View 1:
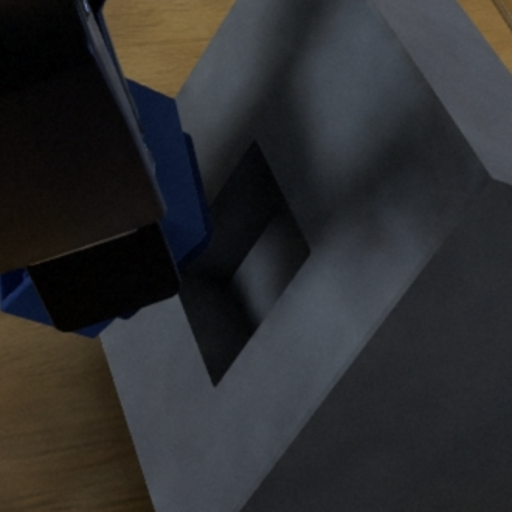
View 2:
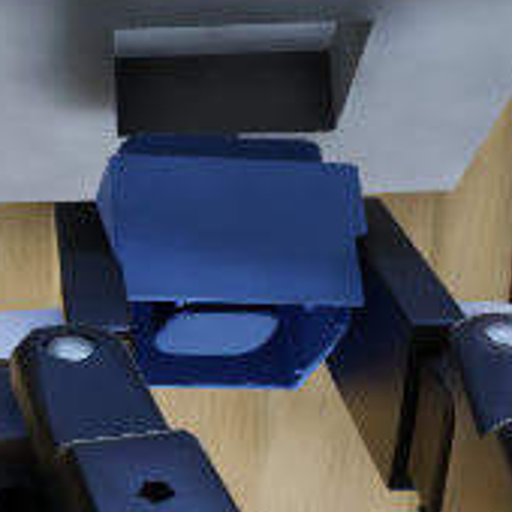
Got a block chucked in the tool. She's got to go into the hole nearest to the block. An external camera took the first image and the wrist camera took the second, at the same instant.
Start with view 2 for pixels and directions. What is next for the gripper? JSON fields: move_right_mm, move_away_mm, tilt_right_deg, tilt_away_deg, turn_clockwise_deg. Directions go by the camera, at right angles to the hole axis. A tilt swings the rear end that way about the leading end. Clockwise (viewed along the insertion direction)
{"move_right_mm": 5.0, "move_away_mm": -0.1, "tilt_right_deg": -2, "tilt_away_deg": 6, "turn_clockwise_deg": -11}
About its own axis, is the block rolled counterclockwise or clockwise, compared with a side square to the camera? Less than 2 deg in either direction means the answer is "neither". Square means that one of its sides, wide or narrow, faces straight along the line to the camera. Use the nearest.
Clockwise
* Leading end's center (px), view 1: (156, 226)
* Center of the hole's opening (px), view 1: (235, 261)
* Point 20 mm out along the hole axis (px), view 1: (139, 234)
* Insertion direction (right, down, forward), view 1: [0.77, 0.24, 0.59]
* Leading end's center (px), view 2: (201, 185)
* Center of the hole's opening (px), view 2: (233, 84)
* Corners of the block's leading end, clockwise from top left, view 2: (124, 130), (327, 138), (268, 231), (89, 225)
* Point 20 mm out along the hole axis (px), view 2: (240, 218)
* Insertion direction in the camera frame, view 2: [0.00, -0.95, 0.32]
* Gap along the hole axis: 14.7 mm
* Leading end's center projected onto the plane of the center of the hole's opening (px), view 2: (197, 87)
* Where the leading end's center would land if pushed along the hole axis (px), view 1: (226, 245)
